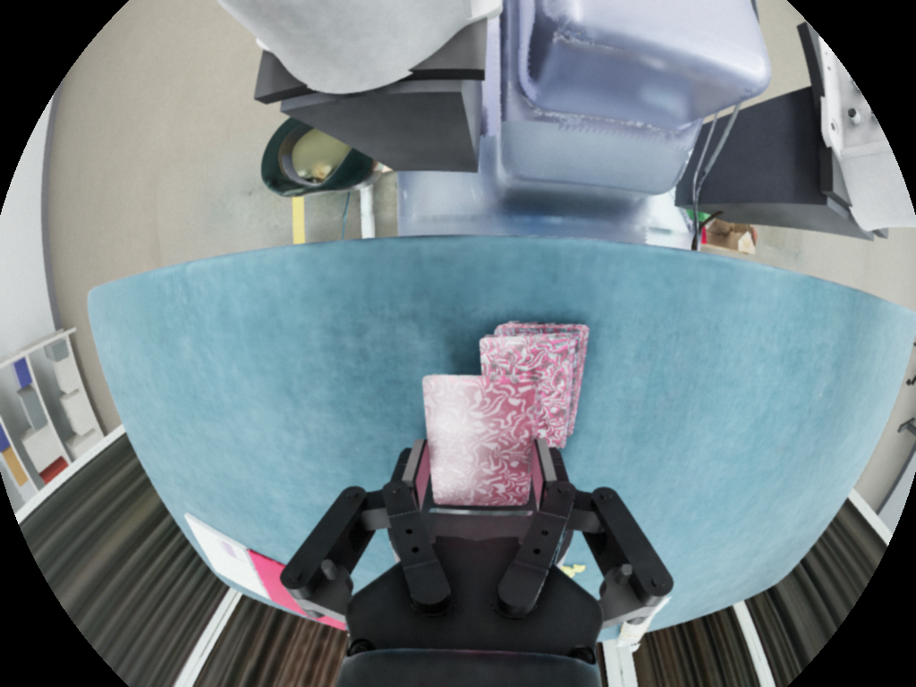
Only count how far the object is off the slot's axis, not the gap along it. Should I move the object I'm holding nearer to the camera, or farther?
I should move it nearer.

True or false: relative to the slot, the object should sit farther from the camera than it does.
False

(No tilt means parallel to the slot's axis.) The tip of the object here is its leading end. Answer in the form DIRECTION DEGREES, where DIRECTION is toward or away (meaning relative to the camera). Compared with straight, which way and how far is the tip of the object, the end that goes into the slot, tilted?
toward 2

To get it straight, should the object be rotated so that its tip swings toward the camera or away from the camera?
Away from the camera

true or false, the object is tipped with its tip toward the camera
true
